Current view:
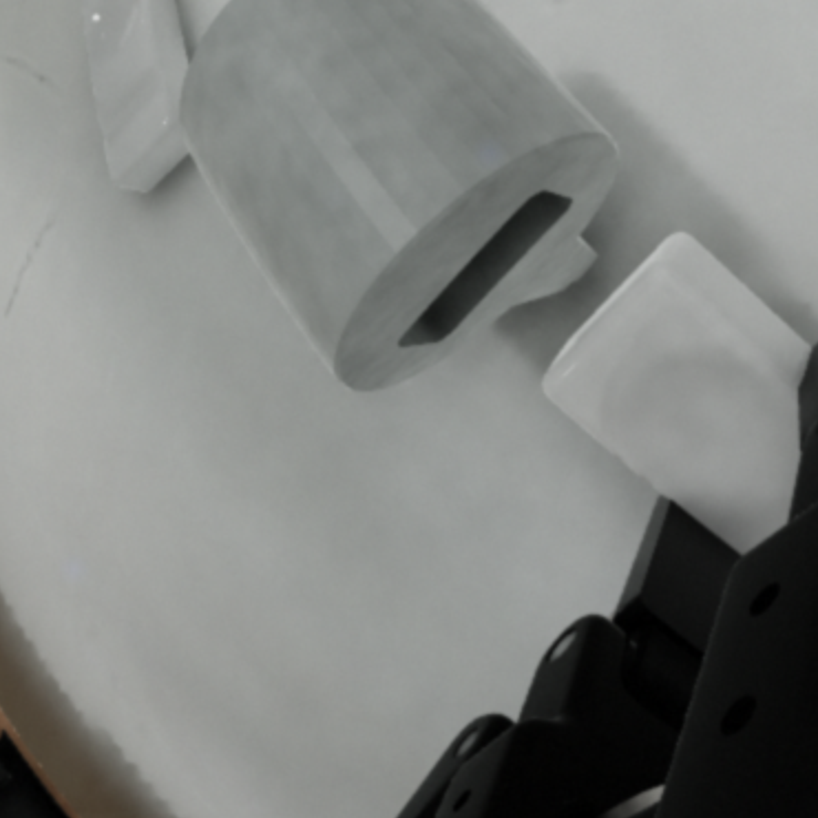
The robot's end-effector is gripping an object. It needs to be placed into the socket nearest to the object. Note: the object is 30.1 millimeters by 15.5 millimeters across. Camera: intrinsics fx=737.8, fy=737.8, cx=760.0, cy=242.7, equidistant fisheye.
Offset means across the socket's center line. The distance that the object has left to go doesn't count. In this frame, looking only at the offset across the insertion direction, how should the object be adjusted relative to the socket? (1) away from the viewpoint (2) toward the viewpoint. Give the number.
2
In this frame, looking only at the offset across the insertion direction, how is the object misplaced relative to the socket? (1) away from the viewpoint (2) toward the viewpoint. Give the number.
1
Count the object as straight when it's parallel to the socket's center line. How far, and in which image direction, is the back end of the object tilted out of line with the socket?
5° to the right
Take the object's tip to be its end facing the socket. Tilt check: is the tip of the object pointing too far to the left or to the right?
left
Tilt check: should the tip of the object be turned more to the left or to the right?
right
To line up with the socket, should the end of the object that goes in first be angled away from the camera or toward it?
away
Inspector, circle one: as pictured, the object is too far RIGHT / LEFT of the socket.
Right
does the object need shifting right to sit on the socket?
no
